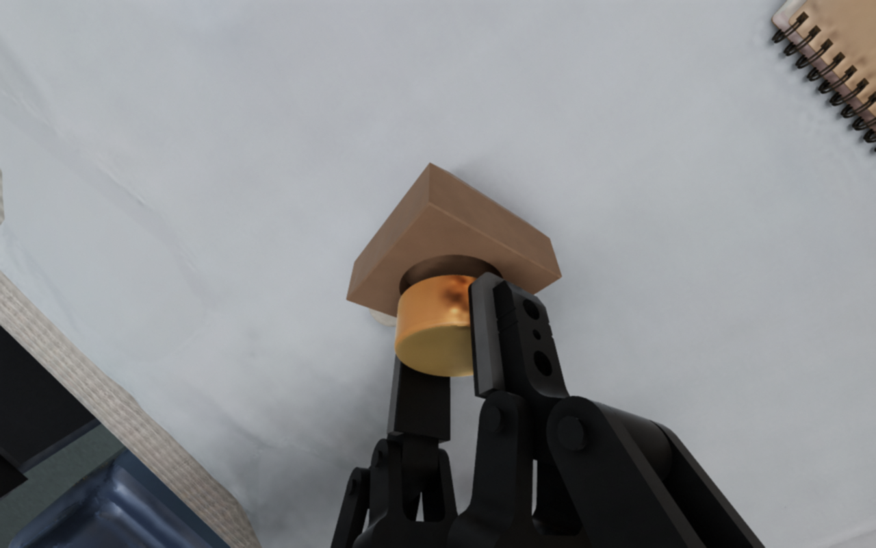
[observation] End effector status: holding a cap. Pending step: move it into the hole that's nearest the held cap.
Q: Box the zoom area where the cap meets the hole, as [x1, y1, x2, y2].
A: [310, 160, 520, 370]
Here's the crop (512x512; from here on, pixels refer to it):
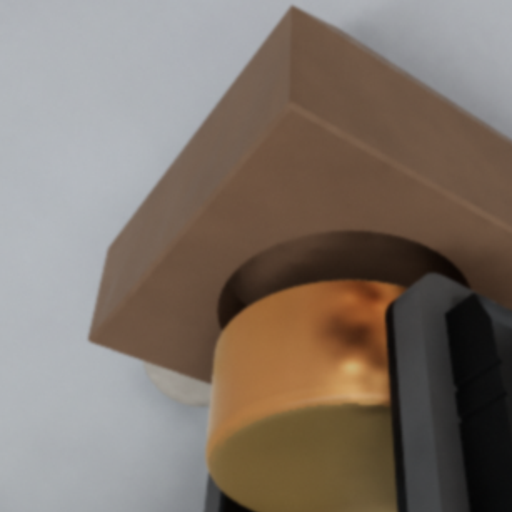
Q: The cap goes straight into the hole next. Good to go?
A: Yes. It's lined up and straight, so push it straight in.
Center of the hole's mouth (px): (345, 317)
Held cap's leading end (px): (346, 363)
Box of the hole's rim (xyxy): [217, 230, 473, 385]
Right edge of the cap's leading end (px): (479, 361)
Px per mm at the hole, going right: 6.2
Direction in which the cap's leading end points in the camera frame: [0.02, -0.76, 0.65]
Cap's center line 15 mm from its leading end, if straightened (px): (349, 452)
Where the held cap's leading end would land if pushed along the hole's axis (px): (345, 316)
